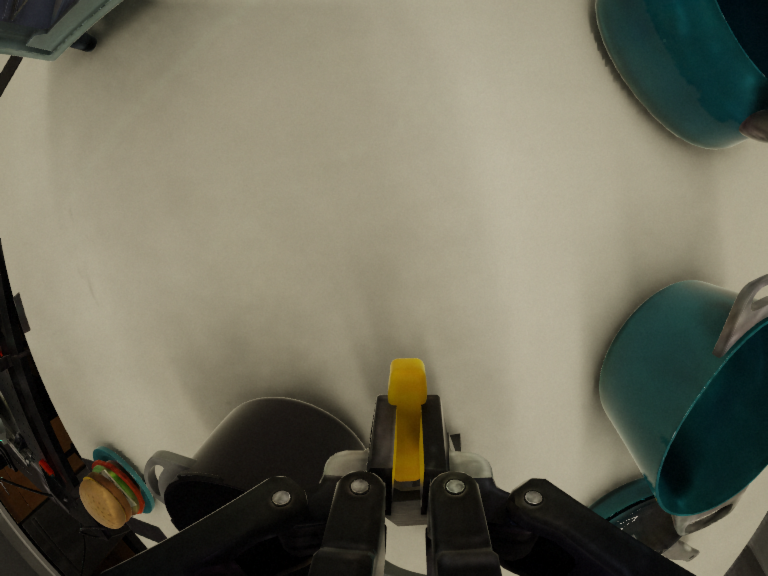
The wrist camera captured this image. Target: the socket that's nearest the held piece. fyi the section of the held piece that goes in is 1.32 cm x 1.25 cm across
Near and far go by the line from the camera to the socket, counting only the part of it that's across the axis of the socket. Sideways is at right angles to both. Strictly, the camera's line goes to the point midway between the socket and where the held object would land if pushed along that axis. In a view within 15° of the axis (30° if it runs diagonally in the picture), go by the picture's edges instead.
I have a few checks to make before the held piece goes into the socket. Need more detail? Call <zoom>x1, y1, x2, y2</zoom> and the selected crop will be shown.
<zoom>310, 390, 460, 540</zoom>
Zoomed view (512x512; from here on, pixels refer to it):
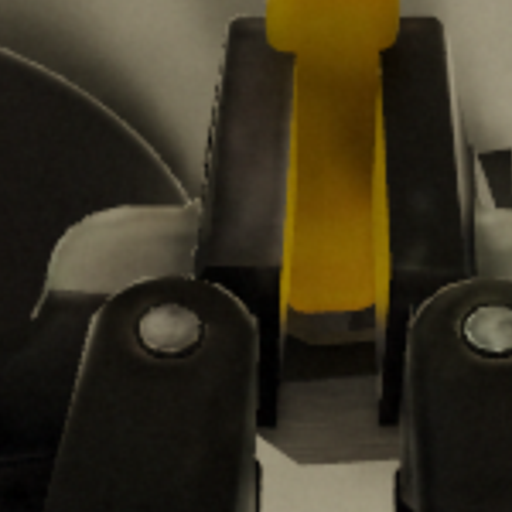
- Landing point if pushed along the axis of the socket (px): [332, 291]
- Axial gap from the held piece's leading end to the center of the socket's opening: 1.6 mm
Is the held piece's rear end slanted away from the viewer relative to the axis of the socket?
Yes
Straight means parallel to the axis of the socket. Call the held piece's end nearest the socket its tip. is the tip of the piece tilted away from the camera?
no
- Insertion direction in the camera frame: [0.30, 0.75, 0.59]
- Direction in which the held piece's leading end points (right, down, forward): [0.03, 0.95, 0.32]
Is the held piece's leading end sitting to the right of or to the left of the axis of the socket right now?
Left
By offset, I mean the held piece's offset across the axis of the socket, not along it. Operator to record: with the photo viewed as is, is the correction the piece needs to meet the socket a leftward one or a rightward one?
Rightward
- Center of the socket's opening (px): [352, 274]
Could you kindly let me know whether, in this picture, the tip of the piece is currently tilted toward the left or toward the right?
The tip is tilted toward the left.
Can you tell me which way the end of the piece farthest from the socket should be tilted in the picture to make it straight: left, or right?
Left
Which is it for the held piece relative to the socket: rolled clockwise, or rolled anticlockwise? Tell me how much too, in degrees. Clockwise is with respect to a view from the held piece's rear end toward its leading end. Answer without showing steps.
3.8 deg anticlockwise
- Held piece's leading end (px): [329, 287]
